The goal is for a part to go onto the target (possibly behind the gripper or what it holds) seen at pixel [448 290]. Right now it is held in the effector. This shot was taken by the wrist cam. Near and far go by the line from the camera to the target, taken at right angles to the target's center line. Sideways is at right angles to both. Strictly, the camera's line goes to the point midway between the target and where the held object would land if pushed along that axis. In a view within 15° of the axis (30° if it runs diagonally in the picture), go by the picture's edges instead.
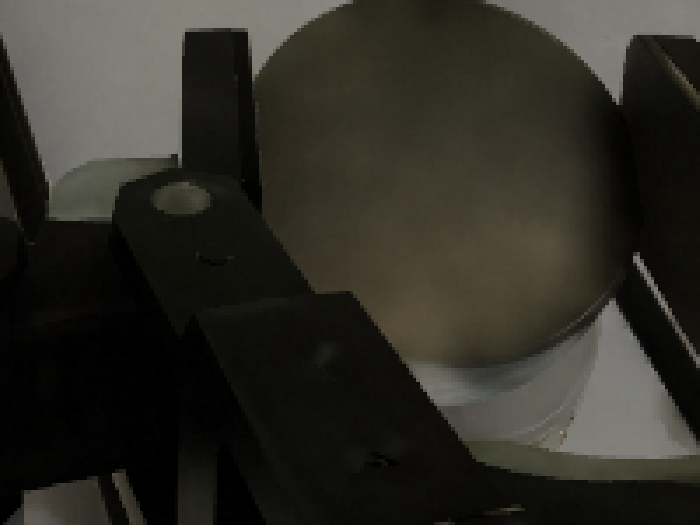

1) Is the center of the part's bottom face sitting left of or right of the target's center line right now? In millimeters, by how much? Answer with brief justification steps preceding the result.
Bottom at (418, 214), target at (448, 290)
Gap along the axis ≈ 11.7 mm
Pushed straight on, it lands at (395, 258)
Its miss has a component of 61.8 px left
Scale that way ≈ 8.44 px/mm
Offset = 61.8 / 8.44 = 7.3 mm
Final answer: Left, 7.3 mm

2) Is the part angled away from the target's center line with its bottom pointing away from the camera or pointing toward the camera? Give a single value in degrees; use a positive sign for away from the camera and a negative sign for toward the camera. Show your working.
Bottom at (418, 214)
10 mm back along its center line: (433, 177)
If it were straight, that would be at (440, 172)
The difference has a component of 6.9 px toward the camera
At about 7.63 px/mm, that's 6.9 / 7.63 = 0.9 mm
Its rear end leans asin(0.9 / 10) = 5° that way, so its bottom points away from the camera
Final answer: +5

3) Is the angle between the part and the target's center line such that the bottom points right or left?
Right

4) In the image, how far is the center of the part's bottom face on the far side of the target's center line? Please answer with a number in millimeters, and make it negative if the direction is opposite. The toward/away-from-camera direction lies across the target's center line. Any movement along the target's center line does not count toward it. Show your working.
Bottom at (418, 214), target at (448, 290)
Gap along the axis ≈ 11.7 mm
Pushed straight on, it lands at (395, 258)
Its miss has a component of 0.9 px away from the camera
Scale that way ≈ 7.22 px/mm
Offset = 0.9 / 7.22 = 0.1 mm
Final answer: +0.1
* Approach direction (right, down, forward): [-0.12, 0.59, 0.80]
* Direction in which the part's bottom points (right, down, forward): [-0.05, 0.54, 0.84]
